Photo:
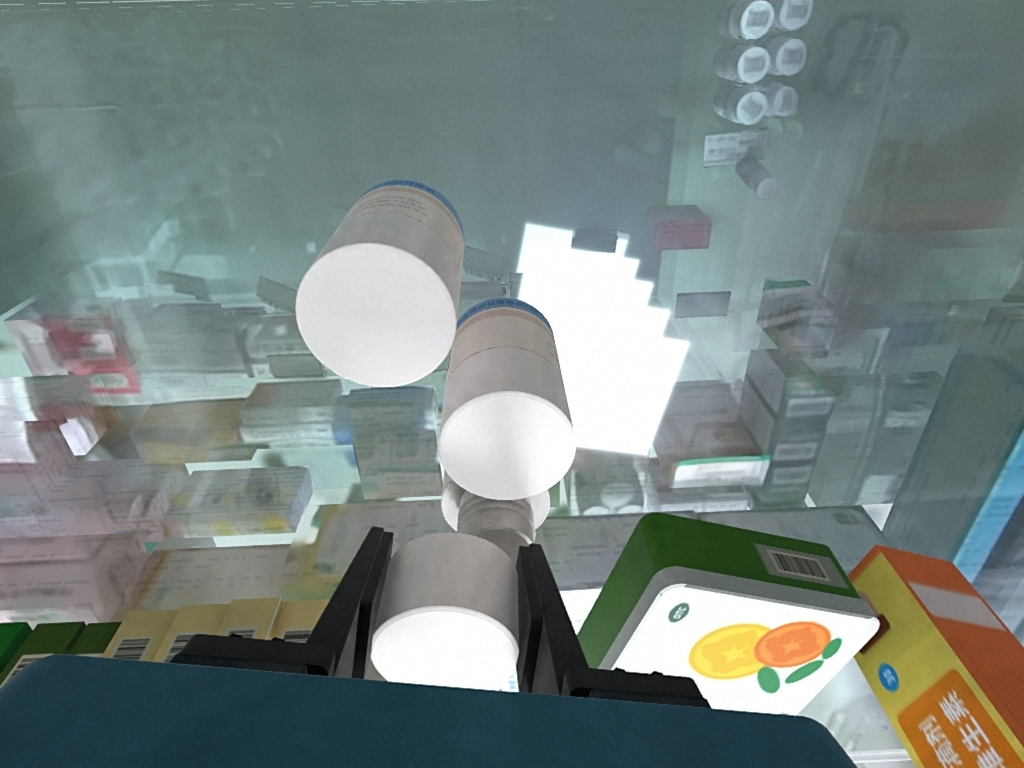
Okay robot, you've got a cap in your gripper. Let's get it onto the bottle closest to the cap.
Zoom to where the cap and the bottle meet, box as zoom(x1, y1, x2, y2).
zoom(310, 430, 600, 720)
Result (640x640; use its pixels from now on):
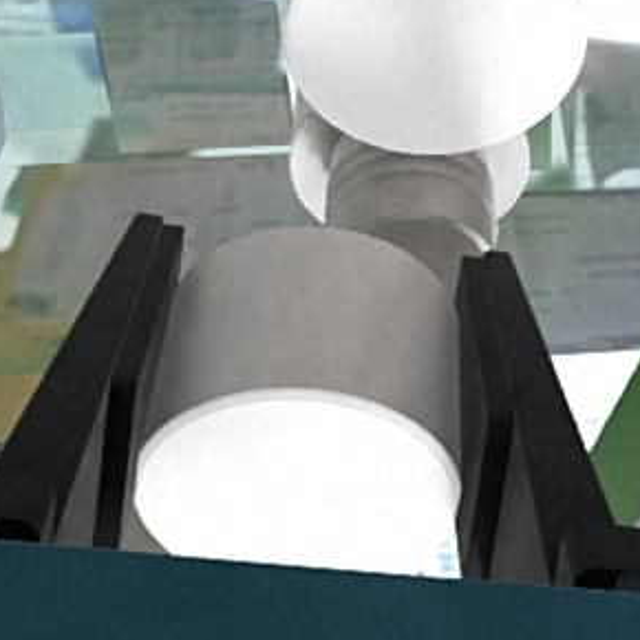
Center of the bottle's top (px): (411, 274)
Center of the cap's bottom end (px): (314, 329)
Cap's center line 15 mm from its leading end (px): (304, 421)
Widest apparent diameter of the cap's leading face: 290 px
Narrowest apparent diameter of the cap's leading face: 197 px
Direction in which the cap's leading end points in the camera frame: [-0.01, -0.52, 0.85]
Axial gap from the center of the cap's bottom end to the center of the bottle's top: 16.0 mm
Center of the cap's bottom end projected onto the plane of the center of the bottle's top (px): (319, 242)
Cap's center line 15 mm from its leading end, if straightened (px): (308, 422)

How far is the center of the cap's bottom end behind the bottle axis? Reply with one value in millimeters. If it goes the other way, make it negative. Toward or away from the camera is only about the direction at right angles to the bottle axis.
-6.6

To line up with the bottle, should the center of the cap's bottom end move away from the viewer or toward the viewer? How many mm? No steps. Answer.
6.6 mm away

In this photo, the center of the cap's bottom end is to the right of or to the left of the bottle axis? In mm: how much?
13.9 mm left

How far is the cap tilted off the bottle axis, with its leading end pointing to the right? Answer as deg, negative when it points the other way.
2

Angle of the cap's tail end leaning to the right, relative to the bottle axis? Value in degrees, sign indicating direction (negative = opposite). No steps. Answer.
-2
